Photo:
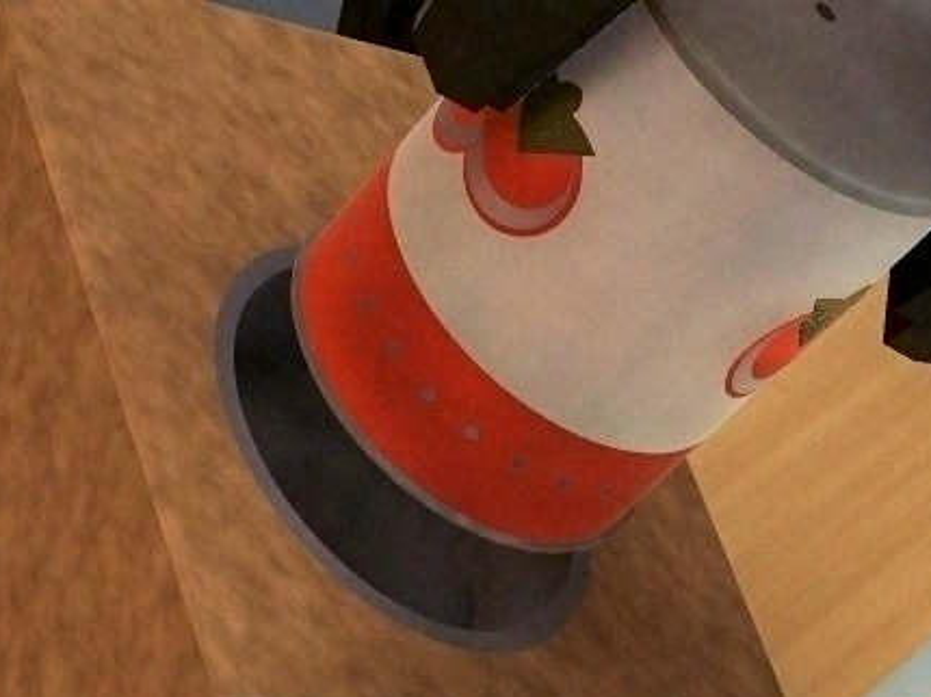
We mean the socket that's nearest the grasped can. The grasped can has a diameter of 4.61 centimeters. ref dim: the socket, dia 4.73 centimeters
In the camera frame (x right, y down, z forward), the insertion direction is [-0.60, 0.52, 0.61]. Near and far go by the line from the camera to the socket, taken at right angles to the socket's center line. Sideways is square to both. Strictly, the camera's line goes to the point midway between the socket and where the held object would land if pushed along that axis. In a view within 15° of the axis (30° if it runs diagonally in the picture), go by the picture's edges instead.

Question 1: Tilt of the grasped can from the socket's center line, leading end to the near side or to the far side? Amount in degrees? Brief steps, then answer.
If it were straight, the grasped can would be seen about 57° from end-on
It's seen about 55° from end-on
Its back end leans 57 - 55 = 2° to the near side, so its leading end points to the far side
Answer: Far side, 2 degrees

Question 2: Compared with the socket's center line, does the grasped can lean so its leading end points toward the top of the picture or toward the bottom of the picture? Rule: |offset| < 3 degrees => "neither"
Down

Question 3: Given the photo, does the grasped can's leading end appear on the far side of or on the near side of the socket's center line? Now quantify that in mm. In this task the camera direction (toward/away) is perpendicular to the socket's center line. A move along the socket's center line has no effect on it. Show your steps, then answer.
Leading end at (470, 375), socket at (408, 443)
Gap along the axis ≈ 9.9 mm
Pushed straight in, it lands at (412, 424)
Its miss has a component of 15.2 px to the far side
Scale that way ≈ 5.21 px/mm
Offset = 15.2 / 5.21 = 2.9 mm
Answer: Far side, 2.9 mm

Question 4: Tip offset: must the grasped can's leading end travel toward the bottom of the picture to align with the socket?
Yes

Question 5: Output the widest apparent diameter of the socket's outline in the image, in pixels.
433 px

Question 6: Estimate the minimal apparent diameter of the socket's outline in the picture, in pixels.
248 px

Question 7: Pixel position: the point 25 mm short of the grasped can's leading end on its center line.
(609, 233)

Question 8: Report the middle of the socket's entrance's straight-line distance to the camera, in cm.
34.5 cm

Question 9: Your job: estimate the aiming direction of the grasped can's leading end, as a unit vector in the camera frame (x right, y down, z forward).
[-0.54, 0.56, 0.63]

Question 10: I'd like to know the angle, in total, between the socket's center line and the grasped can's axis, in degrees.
5 degrees
